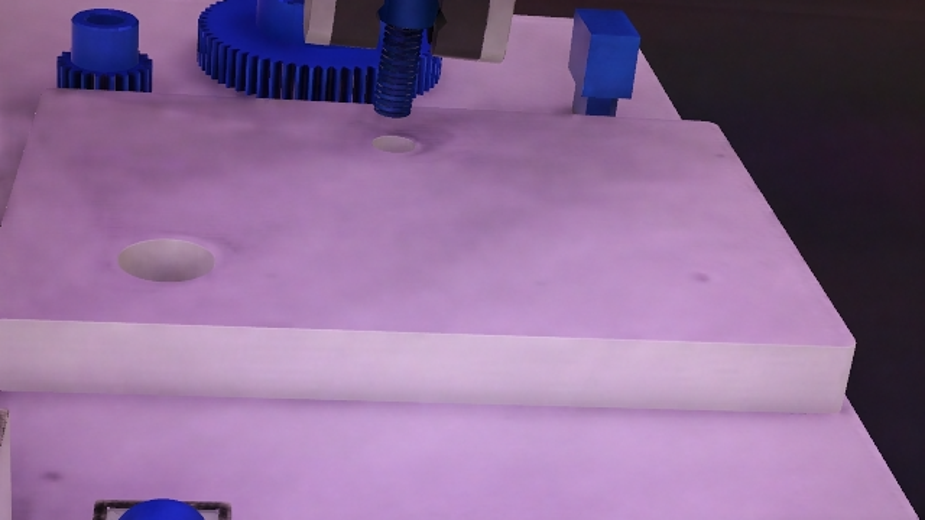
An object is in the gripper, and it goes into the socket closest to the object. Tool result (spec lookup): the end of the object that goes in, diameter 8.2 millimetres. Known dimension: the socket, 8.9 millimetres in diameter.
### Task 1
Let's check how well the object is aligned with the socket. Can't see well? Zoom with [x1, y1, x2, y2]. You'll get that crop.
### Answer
[300, 0, 520, 220]
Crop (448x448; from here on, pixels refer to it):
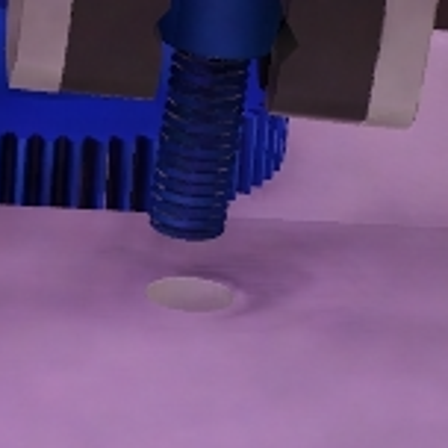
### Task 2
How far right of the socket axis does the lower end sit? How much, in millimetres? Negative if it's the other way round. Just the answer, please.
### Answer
-1
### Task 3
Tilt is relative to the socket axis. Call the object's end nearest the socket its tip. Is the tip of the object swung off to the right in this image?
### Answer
No.
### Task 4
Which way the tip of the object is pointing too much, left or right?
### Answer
It points too much to the left.
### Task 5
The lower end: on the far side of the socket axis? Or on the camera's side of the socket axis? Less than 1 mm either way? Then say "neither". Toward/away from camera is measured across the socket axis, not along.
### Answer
Far side
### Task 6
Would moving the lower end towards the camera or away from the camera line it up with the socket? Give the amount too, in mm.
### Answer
3 mm towards
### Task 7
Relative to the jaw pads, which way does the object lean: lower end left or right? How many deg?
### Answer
0 deg
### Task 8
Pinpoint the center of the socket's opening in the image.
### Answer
(190, 293)
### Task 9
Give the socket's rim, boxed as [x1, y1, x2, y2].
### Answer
[147, 276, 233, 310]
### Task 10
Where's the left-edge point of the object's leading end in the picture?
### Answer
(145, 219)
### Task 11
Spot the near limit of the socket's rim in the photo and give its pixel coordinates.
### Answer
(188, 310)
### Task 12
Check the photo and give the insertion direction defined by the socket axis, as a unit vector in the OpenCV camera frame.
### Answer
[-0.10, 0.89, 0.44]
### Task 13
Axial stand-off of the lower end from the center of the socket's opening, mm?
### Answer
6 mm
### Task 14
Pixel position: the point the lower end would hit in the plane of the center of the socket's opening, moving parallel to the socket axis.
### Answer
(180, 280)
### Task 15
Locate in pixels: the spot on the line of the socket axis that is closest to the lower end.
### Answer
(195, 238)
